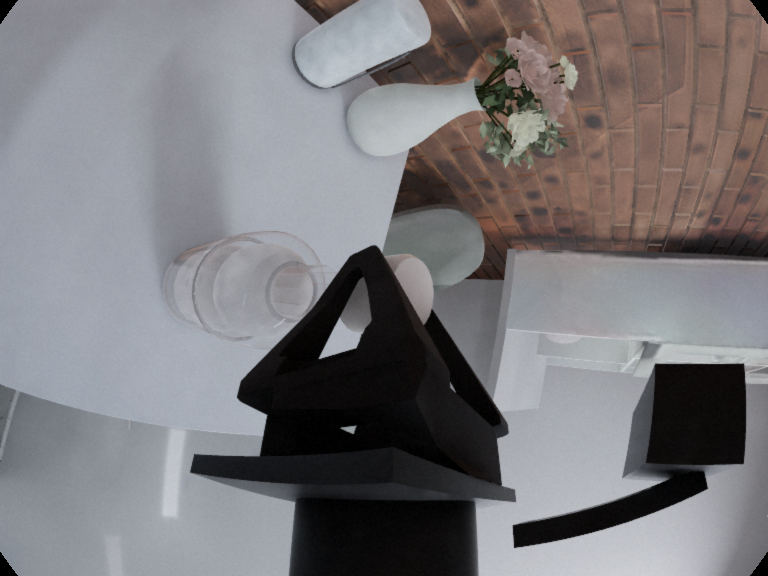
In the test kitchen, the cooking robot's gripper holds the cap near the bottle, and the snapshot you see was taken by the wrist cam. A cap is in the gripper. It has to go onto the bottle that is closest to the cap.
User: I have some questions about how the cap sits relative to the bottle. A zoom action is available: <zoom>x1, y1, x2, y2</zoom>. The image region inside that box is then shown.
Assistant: <zoom>280, 240, 450, 410</zoom>
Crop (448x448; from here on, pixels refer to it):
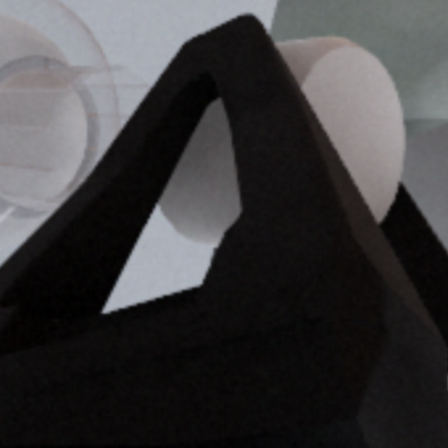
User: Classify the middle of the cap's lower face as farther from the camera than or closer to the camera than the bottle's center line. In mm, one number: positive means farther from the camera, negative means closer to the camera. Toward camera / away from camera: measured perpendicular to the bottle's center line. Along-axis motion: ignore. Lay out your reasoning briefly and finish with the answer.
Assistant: Leading end at x=222, y=148, bottle at x=110, y=142
Gap along the axis ≈ 27.4 mm
Pushed straight on, it lands at x=124, y=141
Its miss has a component of 13.5 px farther from the camera
Scale that way ≈ 3.64 px/mm
Offset = 13.5 / 3.64 = 3.7 mm
Final answer: +3.7
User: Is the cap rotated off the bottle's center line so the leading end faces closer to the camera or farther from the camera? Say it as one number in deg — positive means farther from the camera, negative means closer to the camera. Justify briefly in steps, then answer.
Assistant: Leading end at x=222, y=148
20 mm back along its center line: x=308, y=146
If it were straight, that would be at x=309, y=153
The difference has a component of 1.7 px closer to the camera
At about 3.44 px/mm, that's 1.7 / 3.44 = 0.5 mm
Its back end leans asin(0.5 / 20) = 1° that way, so its leading end points farther from the camera
Final answer: +1
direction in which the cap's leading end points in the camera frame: [-0.77, 0.03, 0.64]
